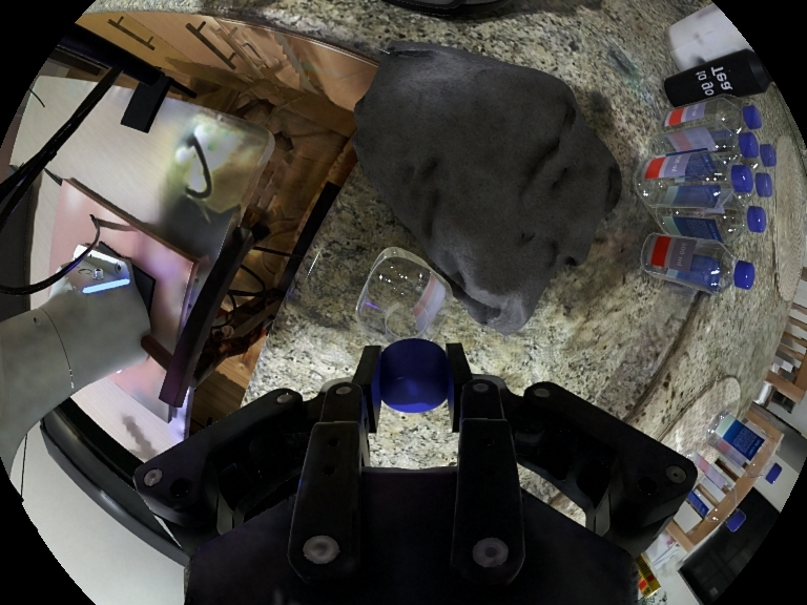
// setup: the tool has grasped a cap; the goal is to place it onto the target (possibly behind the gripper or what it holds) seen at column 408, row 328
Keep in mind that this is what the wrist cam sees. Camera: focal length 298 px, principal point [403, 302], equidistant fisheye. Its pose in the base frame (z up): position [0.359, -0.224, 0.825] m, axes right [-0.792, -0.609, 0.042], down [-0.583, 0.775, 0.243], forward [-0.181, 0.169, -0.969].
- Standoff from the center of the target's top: 29.9 mm
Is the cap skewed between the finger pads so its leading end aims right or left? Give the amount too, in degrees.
1° left
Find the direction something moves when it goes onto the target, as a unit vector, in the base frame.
[0.00, 0.00, -1.00]
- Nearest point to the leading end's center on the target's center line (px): [412, 349]
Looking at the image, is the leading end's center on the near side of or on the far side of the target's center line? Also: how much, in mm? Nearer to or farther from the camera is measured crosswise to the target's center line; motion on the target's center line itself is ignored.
6.2 mm to the far side
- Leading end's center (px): [413, 362]
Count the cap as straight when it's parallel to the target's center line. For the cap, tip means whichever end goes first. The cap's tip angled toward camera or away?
toward
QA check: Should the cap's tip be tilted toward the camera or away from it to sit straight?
The tip should be tilted 22° away from the camera.
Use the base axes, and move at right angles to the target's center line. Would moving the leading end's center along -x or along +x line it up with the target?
+x
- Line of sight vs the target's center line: 19°
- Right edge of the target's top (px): [431, 324]
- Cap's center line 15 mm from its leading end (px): [414, 388]
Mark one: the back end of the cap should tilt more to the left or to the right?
right
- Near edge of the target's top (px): [404, 305]
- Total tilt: 23°
